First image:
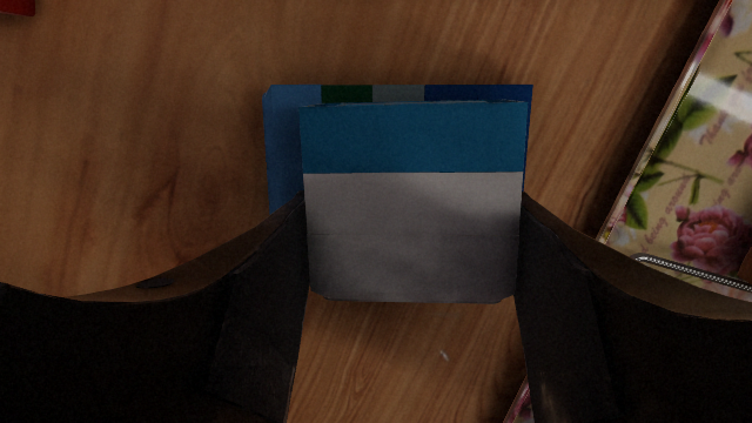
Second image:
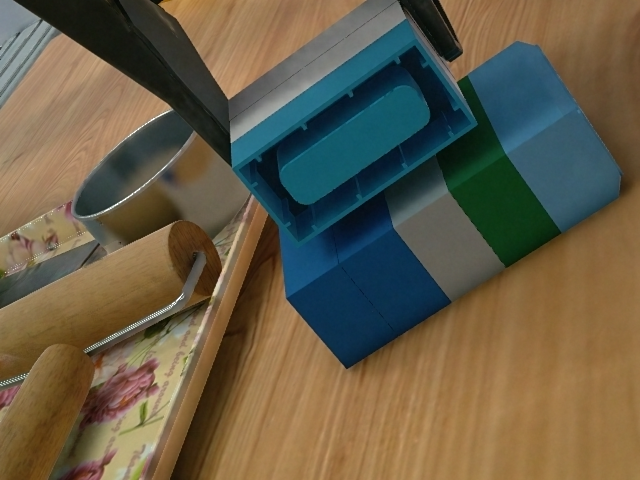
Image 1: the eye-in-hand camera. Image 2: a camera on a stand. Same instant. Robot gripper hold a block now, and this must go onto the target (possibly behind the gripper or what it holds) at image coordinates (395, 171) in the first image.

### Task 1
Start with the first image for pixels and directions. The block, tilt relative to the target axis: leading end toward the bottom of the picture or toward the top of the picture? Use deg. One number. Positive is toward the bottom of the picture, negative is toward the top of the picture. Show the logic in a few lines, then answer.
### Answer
Leading end at (411, 184)
30 mm back along its center line: (410, 206)
If it were straight, that would be at (410, 204)
The difference has a component of 2.2 px toward the bottom of the picture
At about 3.24 px/mm, that's 2.2 / 3.24 = 0.7 mm
Its rear end leans asin(0.7 / 30) = 1° that way, so its leading end points toward the top of the picture
Answer: -1
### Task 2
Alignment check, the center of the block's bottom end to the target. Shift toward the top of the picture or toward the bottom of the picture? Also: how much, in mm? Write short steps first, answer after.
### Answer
Leading end at (411, 184), target at (395, 171)
Gap along the axis ≈ 8.4 mm
Pushed straight on, it lands at (411, 180)
Its miss has a component of 8.9 px toward the bottom of the picture
Scale that way ≈ 2.56 px/mm
Offset = 8.9 / 2.56 = 3.5 mm
Answer: 3.5 mm up
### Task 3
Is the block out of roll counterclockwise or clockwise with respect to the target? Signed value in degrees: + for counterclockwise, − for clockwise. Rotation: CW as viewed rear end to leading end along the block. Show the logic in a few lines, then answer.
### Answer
Across its leading end, its midline runs from (325, 185) to (500, 184)
Matched to the target, that would run from (325, 183) to (500, 186)
So it's rolled about 1° counterclockwise
Answer: 1
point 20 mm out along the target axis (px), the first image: (392, 181)
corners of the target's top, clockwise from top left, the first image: (266, 84), (534, 83), (518, 254), (276, 247)
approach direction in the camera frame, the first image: [0.09, -0.25, 0.96]
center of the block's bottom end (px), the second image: (374, 149)
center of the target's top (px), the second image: (408, 162)
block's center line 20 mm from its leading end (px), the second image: (337, 100)
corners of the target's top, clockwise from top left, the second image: (275, 203), (520, 36), (569, 112), (284, 299)
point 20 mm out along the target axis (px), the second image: (371, 114)
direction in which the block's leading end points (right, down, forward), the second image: [0.58, 0.71, 0.40]
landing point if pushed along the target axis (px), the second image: (389, 168)
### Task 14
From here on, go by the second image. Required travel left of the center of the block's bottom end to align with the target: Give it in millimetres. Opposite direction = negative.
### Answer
-5.7
